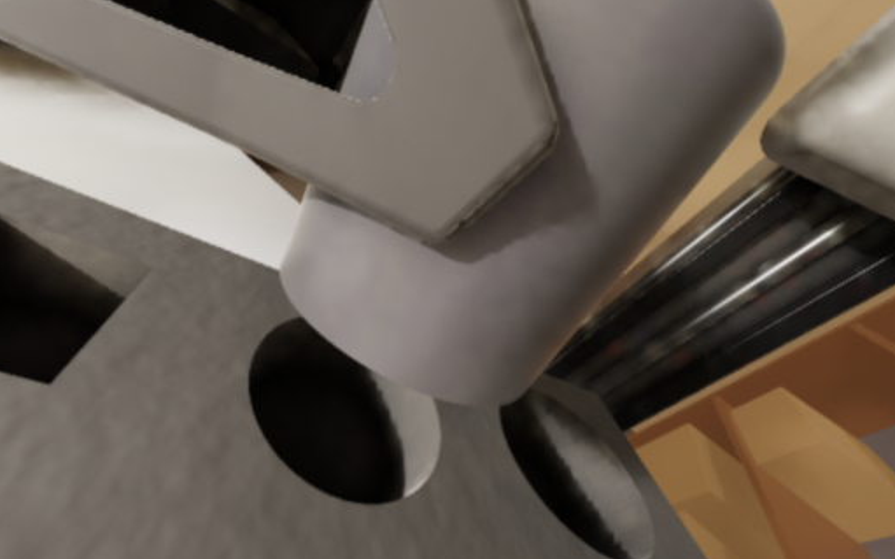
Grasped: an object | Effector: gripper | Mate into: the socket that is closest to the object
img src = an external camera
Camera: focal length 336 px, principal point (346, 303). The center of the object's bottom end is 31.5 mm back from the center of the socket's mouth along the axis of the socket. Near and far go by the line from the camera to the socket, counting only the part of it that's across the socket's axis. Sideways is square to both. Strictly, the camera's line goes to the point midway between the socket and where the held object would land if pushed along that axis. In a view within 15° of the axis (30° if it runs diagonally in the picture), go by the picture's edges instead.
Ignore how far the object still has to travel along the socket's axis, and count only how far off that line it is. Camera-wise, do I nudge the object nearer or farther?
farther

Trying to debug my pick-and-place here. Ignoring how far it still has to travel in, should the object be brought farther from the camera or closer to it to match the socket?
Farther

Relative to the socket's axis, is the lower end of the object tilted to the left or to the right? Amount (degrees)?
8° right

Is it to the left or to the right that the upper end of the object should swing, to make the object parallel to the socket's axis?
right

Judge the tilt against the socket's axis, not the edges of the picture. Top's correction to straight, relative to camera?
8° toward the camera.

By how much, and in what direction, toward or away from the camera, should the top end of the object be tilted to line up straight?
8° toward the camera
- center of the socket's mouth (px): (352, 390)
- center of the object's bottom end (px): (404, 306)
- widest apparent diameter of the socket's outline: 216 px
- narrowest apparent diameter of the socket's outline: 160 px
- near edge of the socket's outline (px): (292, 471)
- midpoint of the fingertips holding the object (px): (531, 215)
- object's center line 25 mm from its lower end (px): (467, 191)
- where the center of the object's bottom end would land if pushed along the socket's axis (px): (342, 389)
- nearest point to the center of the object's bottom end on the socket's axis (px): (415, 308)
